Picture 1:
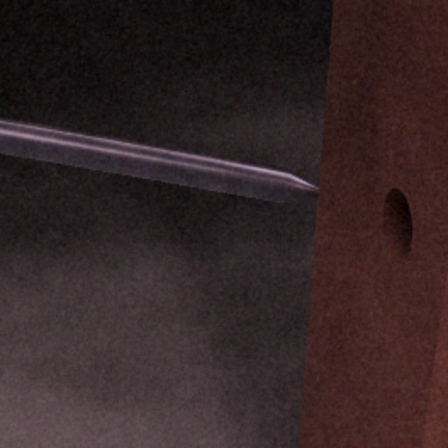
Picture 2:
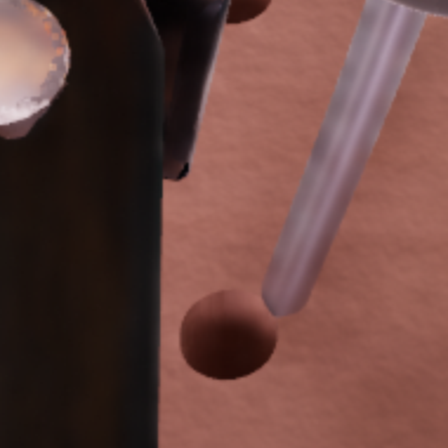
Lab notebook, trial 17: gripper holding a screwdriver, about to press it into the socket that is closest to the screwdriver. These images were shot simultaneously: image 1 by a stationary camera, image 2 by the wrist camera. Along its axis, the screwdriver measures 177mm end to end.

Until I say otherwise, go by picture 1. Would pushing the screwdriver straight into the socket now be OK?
Not yet. Tilt the screwdriver's rear end 16 deg down in the image and 4 deg towards the camera, pivoting on its leading end. Shift the screwdriver 5 mm down in the image and 3 mm towards the camera. Then slide it straight in.
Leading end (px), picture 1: [317, 191]
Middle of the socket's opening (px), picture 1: [397, 226]
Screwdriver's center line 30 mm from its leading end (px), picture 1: [86, 153]
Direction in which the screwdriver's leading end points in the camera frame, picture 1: [0.99, 0.16, 0.03]
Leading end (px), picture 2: [277, 309]
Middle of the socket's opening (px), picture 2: [228, 333]
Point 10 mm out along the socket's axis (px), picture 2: [222, 271]
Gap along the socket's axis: 9 mm
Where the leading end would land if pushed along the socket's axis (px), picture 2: [281, 365]
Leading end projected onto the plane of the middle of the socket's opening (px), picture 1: [385, 183]
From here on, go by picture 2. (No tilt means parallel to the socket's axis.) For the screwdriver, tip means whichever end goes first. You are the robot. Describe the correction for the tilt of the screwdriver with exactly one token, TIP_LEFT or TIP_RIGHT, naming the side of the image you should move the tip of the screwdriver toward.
TIP_RIGHT
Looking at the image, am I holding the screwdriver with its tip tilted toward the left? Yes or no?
Yes
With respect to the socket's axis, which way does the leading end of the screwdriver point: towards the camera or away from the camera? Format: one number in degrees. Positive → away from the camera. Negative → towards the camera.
13
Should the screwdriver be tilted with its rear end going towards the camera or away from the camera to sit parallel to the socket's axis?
Away
